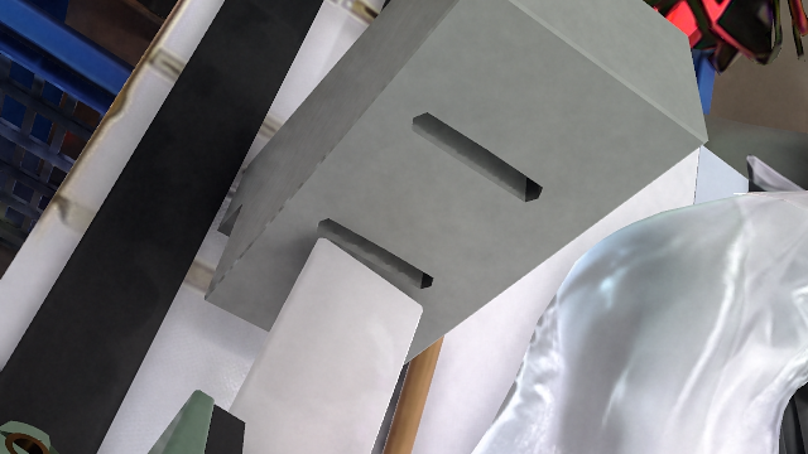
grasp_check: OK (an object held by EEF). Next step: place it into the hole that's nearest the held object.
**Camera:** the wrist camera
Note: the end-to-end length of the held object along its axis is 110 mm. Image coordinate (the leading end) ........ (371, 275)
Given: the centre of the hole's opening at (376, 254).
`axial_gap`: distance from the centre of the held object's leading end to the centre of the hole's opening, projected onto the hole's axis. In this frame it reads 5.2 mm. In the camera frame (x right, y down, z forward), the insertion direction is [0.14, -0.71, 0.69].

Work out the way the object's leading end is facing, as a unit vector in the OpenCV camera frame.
[0.29, -0.68, 0.67]

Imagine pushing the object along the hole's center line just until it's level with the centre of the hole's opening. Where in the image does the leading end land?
(375, 260)

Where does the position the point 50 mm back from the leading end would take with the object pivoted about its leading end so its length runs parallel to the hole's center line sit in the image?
(335, 437)

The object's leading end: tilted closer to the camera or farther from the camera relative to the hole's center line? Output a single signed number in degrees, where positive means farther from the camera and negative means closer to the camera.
-2

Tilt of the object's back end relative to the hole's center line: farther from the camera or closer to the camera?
farther

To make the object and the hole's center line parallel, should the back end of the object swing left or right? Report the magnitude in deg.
right, 9 degrees

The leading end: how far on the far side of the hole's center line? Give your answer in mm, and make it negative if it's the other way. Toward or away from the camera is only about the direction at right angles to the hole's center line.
2.7

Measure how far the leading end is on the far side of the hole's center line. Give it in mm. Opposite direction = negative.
2.7
